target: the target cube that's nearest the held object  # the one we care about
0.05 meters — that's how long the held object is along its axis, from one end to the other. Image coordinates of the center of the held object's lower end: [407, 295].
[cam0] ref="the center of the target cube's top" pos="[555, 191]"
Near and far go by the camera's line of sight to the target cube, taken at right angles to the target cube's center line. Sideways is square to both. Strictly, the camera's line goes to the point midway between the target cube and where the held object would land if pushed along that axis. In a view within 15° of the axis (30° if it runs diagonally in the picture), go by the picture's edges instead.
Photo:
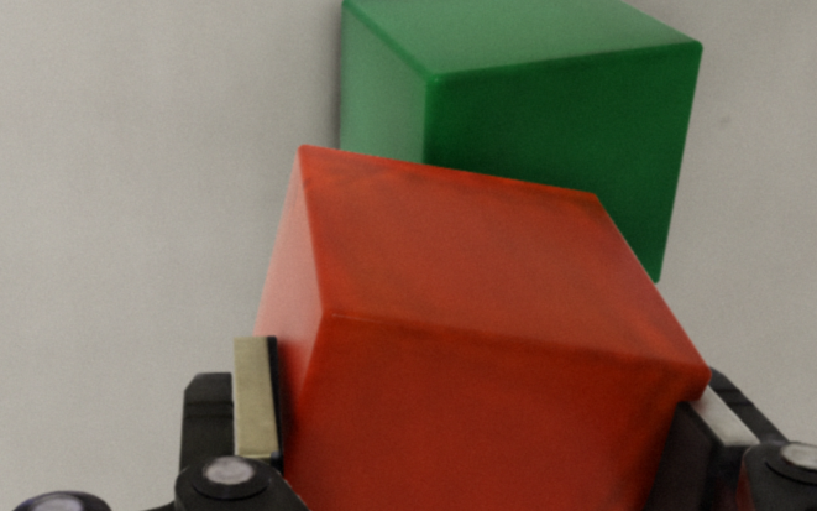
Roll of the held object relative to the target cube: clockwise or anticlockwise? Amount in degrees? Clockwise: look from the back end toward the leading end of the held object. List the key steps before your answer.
Across its leading end, its midline runs from [265, 273] to [545, 317]
Matched to the target cube, that would run from [262, 302] to [553, 289]
So it's rolled about 13° clockwise
Answer: 13 deg clockwise
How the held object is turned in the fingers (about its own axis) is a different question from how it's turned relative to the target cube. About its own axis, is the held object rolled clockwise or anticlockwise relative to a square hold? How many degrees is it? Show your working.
Across its leading end, its midline runs from [265, 273] to [545, 317]
Square in the fingers, that would run from [262, 299] to [552, 291]
So it's rolled about 12° clockwise
Answer: 12 deg clockwise
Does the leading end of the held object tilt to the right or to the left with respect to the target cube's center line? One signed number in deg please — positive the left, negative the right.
-9
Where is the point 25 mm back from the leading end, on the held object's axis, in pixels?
[432, 382]
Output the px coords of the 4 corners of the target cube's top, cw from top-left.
[428, 77], [709, 41], [662, 287], [415, 327]
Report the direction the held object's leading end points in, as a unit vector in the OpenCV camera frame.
[0.00, -0.53, 0.85]
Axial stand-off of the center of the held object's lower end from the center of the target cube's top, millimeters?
12.8 mm
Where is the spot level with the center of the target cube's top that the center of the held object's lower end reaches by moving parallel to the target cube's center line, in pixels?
[382, 260]
